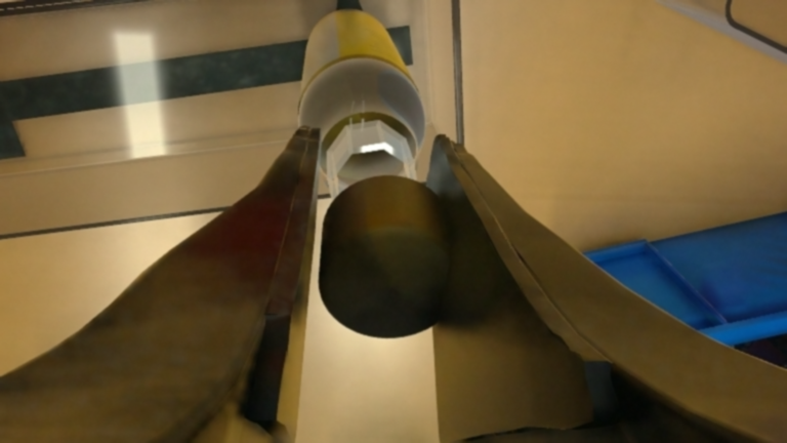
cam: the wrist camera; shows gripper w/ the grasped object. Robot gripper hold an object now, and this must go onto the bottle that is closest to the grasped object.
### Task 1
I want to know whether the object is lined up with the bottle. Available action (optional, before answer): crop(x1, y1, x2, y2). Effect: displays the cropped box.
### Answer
crop(310, 90, 560, 340)
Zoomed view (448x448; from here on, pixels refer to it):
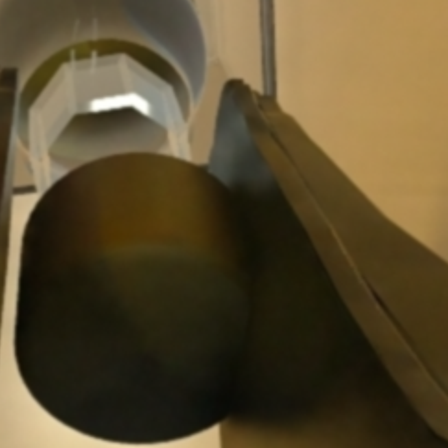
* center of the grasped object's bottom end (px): (136, 252)
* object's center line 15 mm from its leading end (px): (144, 329)
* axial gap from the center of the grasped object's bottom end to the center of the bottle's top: 12.1 mm
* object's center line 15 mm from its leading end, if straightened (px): (150, 320)
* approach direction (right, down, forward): [-0.10, -0.47, 0.88]
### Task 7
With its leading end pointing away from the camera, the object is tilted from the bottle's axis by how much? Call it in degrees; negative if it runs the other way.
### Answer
-4
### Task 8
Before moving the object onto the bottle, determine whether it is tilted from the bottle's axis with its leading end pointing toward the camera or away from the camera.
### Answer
toward
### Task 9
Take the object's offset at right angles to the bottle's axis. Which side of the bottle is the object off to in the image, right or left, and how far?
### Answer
Right, 0.9 mm
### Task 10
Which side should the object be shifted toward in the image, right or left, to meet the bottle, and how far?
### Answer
Left, 0.9 mm
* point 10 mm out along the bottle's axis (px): (120, 207)
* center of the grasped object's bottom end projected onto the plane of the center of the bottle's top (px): (127, 206)
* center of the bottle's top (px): (113, 171)
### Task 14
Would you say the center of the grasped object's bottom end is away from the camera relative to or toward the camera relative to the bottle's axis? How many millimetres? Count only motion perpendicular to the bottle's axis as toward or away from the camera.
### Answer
away, 5.2 mm
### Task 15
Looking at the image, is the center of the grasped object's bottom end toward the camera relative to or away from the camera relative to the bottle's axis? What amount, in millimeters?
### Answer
away, 5.2 mm
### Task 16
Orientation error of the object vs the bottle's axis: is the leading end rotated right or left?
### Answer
right
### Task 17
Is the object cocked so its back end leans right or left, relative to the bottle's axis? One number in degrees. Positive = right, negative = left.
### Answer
-3
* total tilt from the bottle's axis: 5 degrees
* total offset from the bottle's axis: 5.3 mm
